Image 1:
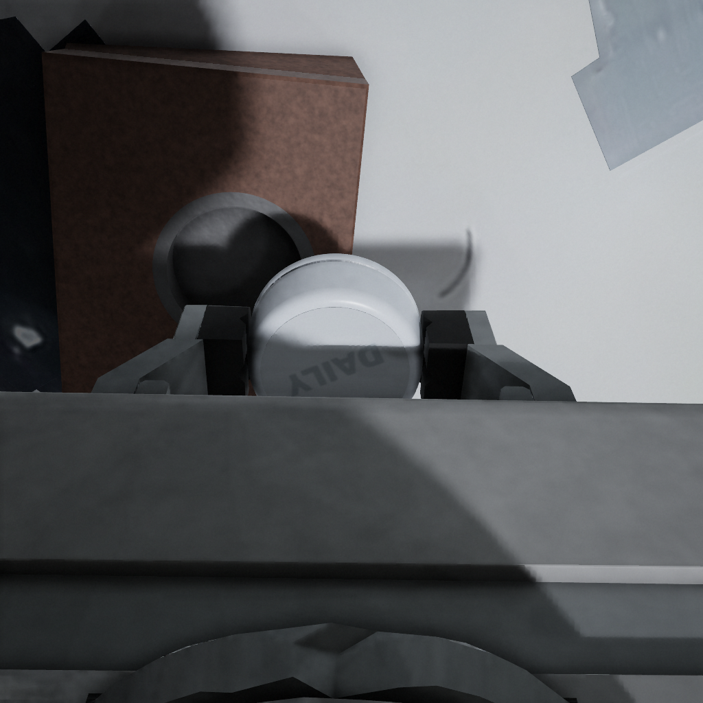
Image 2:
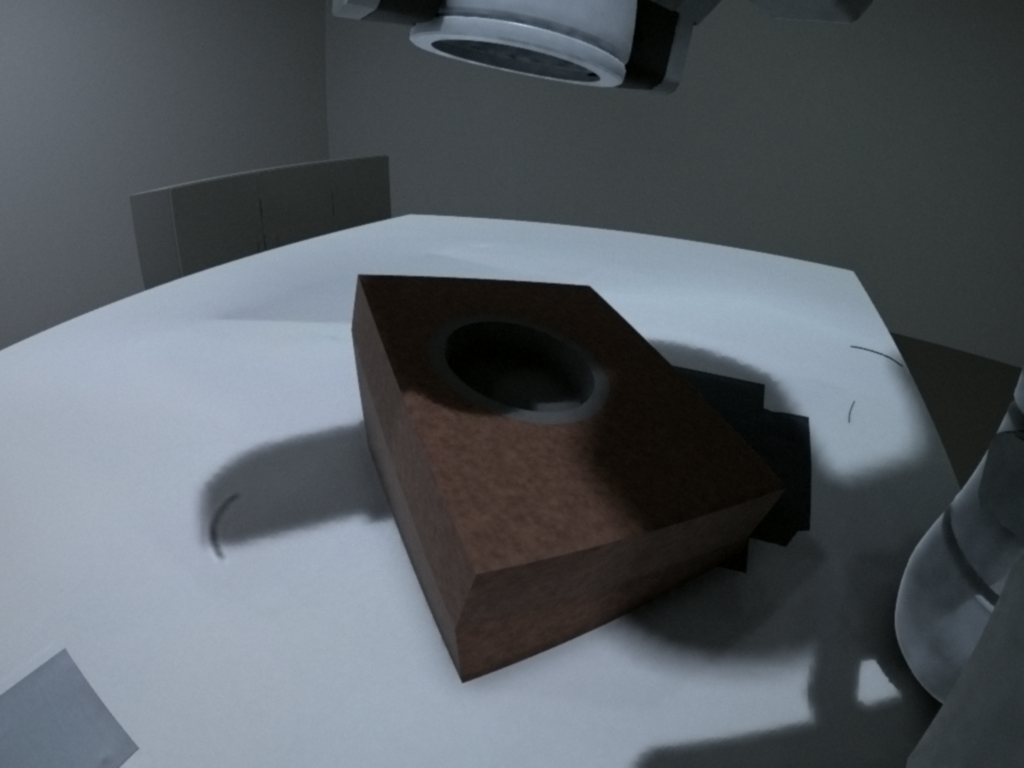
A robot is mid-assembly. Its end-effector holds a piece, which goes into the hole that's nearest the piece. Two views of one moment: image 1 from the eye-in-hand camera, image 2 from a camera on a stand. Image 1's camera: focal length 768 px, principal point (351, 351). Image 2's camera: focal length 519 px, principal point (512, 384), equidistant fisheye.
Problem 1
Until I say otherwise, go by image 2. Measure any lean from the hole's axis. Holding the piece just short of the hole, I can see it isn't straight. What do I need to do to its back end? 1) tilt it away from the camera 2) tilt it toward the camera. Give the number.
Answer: 2

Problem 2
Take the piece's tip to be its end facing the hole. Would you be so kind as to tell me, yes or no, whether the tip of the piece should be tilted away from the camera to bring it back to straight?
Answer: Yes

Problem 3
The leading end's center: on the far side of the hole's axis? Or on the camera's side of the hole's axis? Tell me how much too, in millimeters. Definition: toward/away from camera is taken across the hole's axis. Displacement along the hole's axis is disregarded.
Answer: Camera's side, 28.2 mm

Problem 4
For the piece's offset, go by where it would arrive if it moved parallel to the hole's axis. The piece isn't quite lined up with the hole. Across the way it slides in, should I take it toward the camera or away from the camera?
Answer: away

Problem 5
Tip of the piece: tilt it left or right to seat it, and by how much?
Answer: Left by 3°

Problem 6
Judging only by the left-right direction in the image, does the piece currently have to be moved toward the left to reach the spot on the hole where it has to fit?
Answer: No
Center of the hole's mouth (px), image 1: (235, 273)
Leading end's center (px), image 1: (335, 330)
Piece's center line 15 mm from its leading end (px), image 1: (335, 363)
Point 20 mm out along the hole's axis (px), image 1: (228, 293)
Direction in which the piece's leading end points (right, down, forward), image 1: [-0.01, -0.52, 0.86]
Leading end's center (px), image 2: (515, 60)
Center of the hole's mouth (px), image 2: (520, 361)
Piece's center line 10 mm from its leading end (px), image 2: (527, 12)
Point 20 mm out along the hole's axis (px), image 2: (540, 302)
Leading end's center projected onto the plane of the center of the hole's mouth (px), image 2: (433, 398)
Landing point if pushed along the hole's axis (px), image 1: (331, 239)
